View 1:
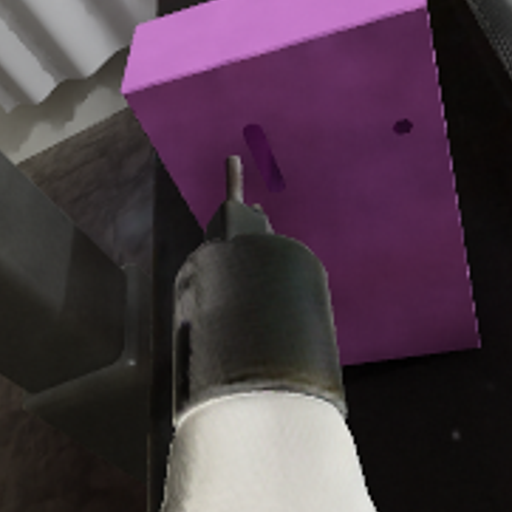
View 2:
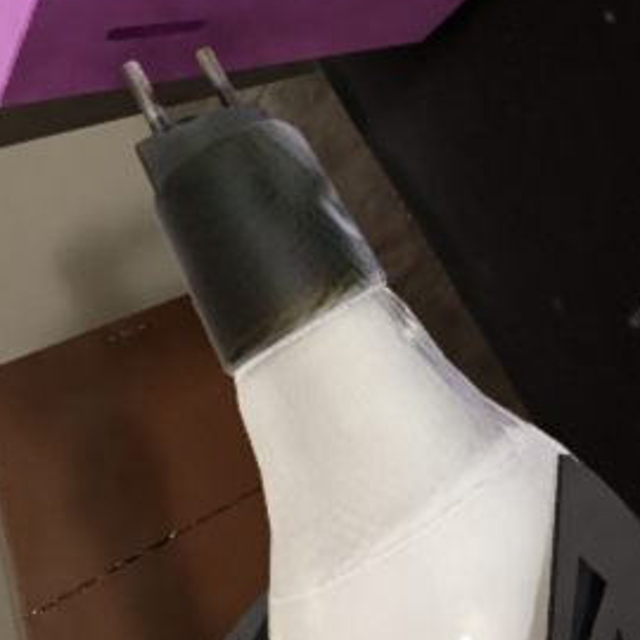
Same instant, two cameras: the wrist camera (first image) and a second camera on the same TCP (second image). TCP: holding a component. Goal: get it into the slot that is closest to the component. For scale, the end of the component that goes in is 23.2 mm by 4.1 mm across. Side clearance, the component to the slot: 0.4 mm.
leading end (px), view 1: x=244, y=184
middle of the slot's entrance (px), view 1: x=264, y=160
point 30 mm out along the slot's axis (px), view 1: x=263, y=254
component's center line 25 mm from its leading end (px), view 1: x=250, y=265
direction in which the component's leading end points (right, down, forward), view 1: [-0.03, -0.79, 0.61]
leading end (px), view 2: x=167, y=57
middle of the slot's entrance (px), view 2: x=158, y=29
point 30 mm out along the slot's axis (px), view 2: x=208, y=156
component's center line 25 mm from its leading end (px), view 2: x=216, y=154
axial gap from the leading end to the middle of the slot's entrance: 3.5 mm
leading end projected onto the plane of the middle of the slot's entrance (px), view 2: x=161, y=44
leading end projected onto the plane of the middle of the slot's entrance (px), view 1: x=244, y=175
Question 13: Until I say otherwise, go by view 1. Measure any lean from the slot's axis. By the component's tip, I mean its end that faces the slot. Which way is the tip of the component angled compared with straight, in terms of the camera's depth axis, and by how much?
Toward the camera, 2°
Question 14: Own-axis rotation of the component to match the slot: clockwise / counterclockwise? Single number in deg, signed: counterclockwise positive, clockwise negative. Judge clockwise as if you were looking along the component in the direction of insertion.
2
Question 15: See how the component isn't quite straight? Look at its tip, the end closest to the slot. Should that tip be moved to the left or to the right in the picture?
Right
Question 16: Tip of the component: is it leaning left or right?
Left.
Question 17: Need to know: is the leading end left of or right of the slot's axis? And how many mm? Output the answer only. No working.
4.9 mm left
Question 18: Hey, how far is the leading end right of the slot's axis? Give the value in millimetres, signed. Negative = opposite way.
-4.9
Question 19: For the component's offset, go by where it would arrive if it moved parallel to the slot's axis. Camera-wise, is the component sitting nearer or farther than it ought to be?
farther
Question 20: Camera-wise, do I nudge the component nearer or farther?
nearer
